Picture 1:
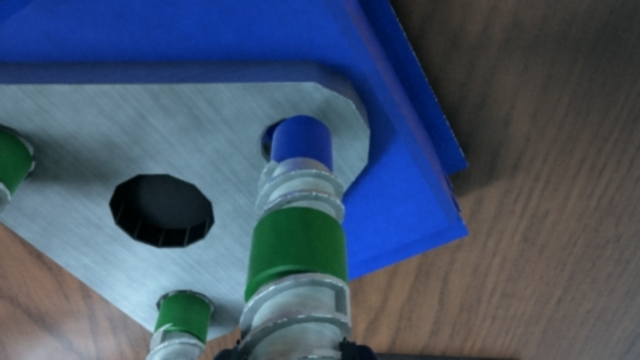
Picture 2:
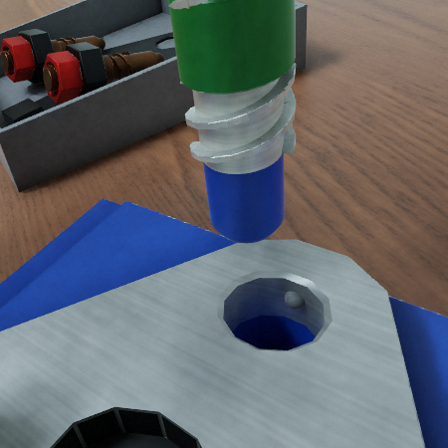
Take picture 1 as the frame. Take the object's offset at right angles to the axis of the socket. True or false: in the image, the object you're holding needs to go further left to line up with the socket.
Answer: True
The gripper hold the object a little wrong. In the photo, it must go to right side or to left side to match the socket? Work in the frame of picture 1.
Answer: Left side
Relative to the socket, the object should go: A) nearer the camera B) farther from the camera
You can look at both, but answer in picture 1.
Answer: B
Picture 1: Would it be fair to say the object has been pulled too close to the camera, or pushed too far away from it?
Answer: pulled
